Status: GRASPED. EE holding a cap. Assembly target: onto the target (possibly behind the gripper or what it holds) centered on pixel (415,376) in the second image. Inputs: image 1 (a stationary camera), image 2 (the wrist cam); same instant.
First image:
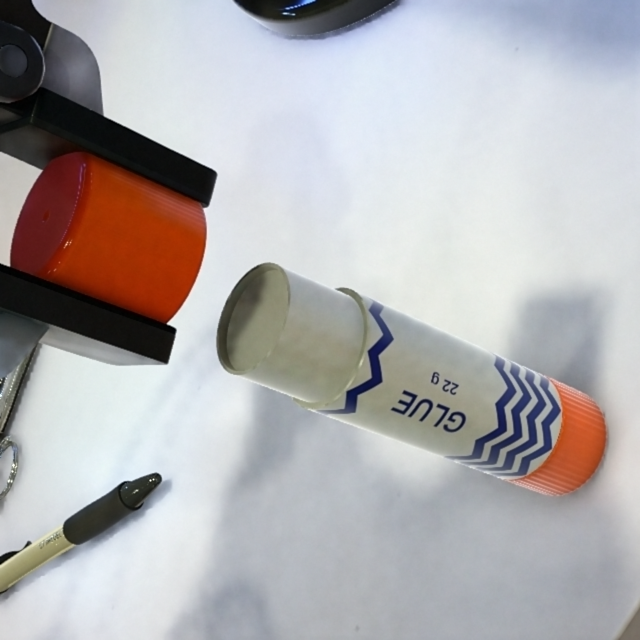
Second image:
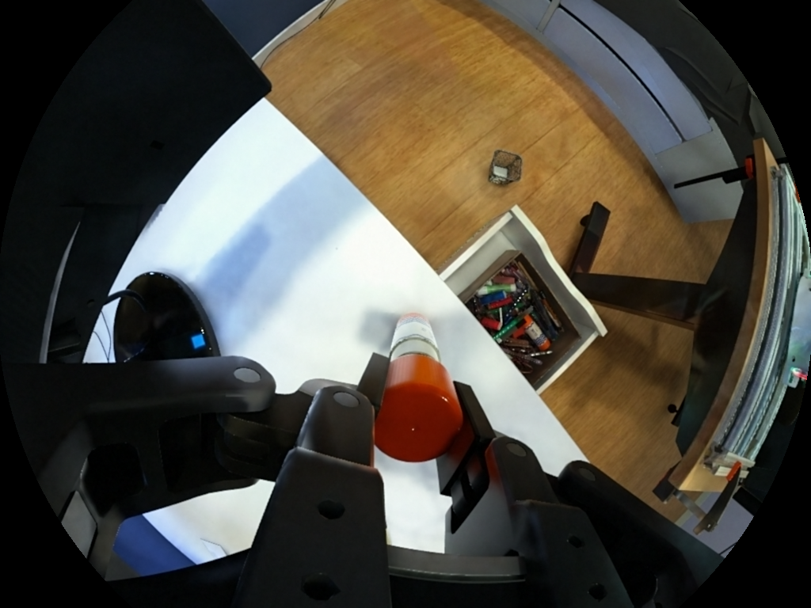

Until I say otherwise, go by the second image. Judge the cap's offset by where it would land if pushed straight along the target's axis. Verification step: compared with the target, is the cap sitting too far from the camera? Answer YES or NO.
NO

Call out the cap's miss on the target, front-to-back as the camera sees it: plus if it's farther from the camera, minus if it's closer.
-4 mm
